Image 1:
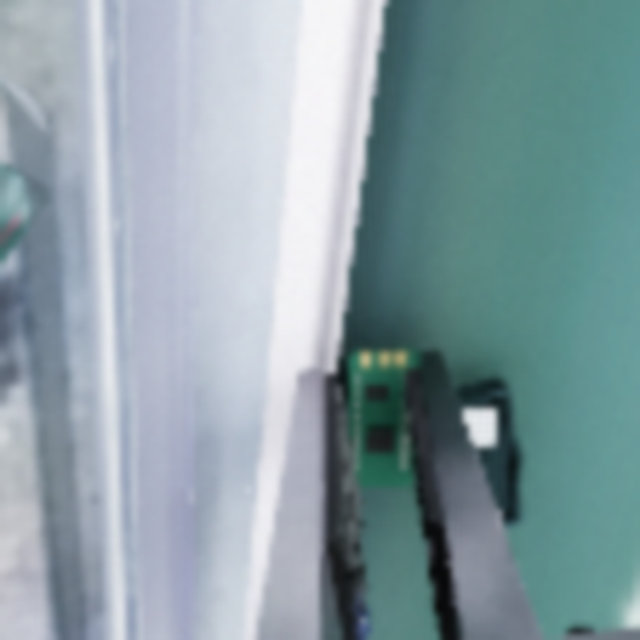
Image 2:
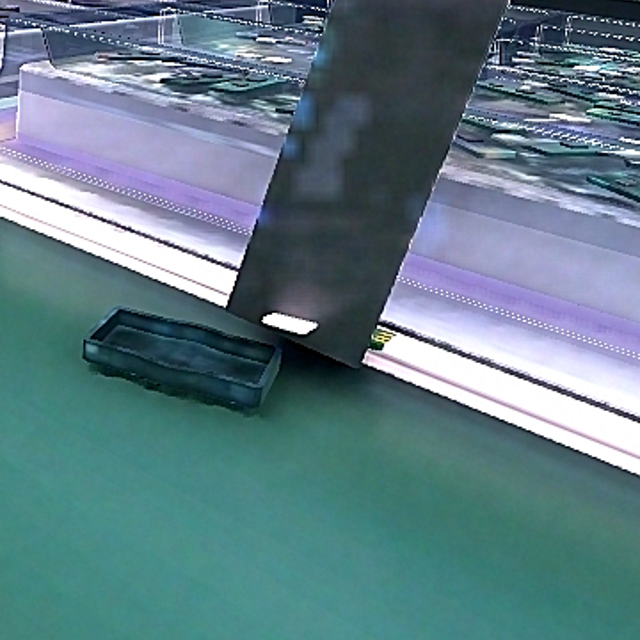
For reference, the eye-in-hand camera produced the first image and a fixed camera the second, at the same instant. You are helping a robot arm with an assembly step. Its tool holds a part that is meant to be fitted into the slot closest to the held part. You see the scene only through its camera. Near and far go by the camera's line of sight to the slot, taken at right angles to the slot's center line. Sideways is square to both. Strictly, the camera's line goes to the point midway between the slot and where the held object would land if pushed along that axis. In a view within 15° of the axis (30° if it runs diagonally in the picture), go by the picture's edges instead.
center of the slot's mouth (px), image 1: (477, 471)
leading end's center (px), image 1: (381, 418)
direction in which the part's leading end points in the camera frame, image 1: [-0.05, -0.58, 0.81]
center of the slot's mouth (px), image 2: (183, 344)
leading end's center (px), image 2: (313, 324)
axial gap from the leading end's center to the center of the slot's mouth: 2.0 mm
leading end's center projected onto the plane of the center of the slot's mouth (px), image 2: (312, 333)
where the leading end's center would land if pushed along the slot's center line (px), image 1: (377, 411)
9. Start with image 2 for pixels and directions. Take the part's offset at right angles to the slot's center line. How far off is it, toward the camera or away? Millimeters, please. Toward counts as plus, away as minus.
-11.0 mm
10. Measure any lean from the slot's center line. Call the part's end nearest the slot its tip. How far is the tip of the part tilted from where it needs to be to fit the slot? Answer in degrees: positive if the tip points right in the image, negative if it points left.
-3°
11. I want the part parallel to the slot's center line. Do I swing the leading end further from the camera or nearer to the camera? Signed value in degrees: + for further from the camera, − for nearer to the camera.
13
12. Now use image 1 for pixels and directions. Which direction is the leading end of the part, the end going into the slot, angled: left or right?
right
